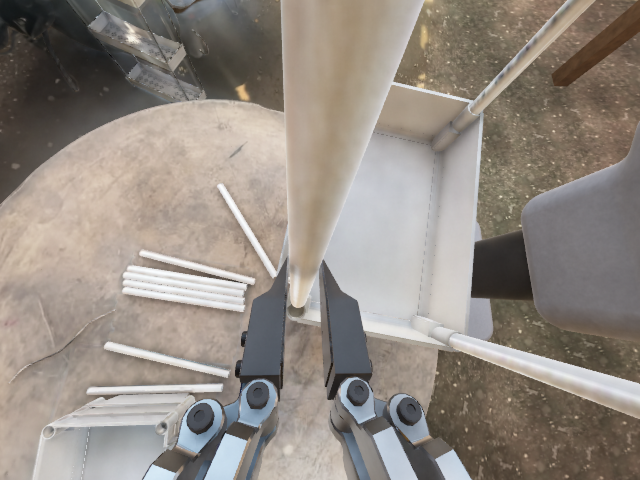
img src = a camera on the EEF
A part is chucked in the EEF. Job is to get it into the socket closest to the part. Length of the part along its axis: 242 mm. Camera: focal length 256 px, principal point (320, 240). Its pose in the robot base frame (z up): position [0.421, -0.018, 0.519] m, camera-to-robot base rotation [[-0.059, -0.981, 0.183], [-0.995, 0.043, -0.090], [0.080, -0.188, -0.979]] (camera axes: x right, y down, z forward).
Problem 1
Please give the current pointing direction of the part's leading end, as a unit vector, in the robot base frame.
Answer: [-0.17, 0.03, -0.98]

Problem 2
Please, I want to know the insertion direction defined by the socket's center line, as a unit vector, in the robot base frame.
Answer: [0.00, 0.00, -1.00]

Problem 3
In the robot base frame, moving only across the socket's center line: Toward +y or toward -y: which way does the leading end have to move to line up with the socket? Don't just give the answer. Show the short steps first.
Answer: Move to the right ≈ -2.2 mm, along [-0.06, -1.00, 0.00]
Move toward the bottom of the picture ≈ 9.7 mm, along [-1.00, 0.06, 0.00]
y: -2.2 × -1.0 + 9.7 × 0.06 = 2.8 mm
=> +y

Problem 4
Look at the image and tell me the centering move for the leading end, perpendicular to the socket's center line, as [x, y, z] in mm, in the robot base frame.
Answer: [-9.6, 2.8, 0.0]

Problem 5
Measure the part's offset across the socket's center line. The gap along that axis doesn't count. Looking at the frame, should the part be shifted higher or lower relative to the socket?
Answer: Lower

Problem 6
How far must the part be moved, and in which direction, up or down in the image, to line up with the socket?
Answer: 9.7 mm down

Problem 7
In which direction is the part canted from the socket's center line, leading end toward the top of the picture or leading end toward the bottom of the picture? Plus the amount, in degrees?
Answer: 10 deg down

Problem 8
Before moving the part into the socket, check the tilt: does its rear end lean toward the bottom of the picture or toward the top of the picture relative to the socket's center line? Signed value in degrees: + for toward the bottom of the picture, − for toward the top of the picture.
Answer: -10

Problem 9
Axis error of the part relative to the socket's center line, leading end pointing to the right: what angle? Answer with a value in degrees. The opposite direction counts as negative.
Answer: -1

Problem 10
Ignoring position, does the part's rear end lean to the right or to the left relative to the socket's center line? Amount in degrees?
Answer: 1 deg right
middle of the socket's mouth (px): (295, 310)
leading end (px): (298, 299)
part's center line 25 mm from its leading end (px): (299, 295)
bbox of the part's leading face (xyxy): [290, 291, 306, 307]
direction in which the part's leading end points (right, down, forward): [-0.10, 0.36, 0.93]
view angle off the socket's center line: 5 deg
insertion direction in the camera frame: [-0.08, 0.19, 0.98]
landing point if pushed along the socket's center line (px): (298, 299)
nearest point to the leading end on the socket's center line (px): (295, 310)
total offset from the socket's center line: 10.0 mm
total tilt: 10 deg
